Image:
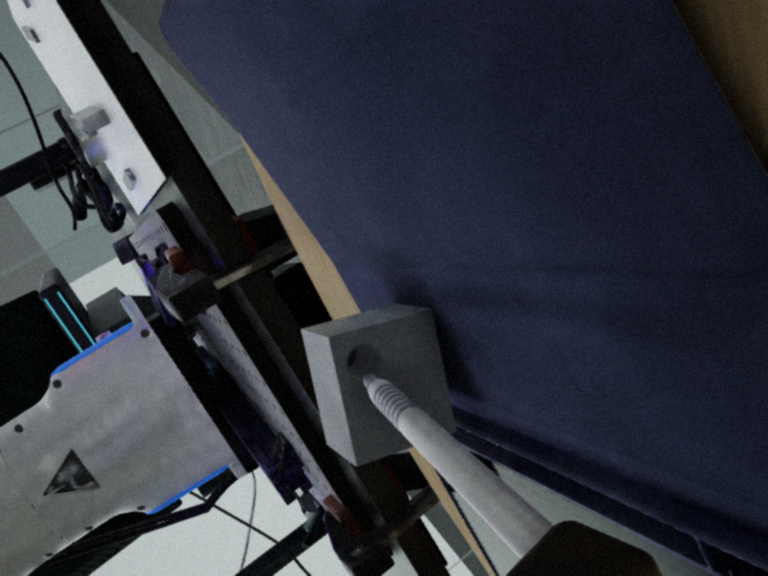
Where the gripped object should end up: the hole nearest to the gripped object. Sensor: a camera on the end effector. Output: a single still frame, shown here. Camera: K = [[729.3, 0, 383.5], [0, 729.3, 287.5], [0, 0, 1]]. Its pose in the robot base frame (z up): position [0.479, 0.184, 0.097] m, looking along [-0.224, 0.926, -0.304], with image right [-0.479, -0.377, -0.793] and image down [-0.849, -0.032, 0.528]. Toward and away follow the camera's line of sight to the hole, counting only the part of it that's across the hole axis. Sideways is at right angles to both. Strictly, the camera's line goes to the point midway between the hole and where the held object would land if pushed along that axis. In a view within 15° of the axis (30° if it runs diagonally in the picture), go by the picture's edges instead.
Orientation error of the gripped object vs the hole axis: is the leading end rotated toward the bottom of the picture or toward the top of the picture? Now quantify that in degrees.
7.2° up

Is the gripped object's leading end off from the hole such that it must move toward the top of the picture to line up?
yes

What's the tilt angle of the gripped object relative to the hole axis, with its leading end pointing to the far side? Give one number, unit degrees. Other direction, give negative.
3.8

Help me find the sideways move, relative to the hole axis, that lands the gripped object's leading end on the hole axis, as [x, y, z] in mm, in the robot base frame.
[3.5, 0.0, -4.0]

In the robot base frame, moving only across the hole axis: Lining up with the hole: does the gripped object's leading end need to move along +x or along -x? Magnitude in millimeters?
3.5 mm +x

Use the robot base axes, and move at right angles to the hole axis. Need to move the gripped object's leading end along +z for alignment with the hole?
no

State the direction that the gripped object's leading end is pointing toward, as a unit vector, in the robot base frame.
[0.02, 0.99, -0.14]
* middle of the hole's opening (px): (364, 362)
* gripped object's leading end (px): (368, 379)
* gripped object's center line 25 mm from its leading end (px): (387, 398)
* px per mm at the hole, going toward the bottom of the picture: 2.8
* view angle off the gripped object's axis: 20.4°
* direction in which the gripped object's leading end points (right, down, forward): [-0.27, -0.12, 0.95]
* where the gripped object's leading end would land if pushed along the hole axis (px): (360, 376)
